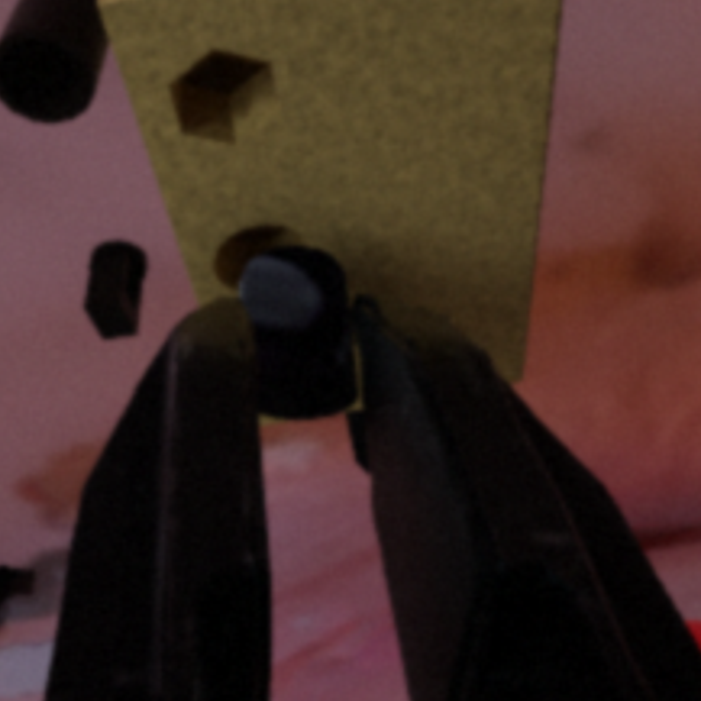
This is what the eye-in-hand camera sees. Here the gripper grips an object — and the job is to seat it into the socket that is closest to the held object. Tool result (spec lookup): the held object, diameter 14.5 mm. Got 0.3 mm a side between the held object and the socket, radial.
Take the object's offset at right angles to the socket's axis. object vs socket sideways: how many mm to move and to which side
4 mm, left
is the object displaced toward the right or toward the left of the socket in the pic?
toward the right
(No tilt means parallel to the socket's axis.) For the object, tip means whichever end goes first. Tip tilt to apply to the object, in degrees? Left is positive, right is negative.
+6°
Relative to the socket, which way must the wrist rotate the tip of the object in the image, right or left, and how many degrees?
Left, 6 degrees
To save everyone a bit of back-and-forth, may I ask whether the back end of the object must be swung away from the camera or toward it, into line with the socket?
Toward
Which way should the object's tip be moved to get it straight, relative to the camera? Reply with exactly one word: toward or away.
away
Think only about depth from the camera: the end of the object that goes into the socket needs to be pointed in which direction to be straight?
Away from the camera
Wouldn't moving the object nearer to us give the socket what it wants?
No
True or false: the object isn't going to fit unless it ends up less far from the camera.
False
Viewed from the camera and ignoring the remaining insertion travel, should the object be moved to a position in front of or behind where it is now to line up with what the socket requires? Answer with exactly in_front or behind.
behind
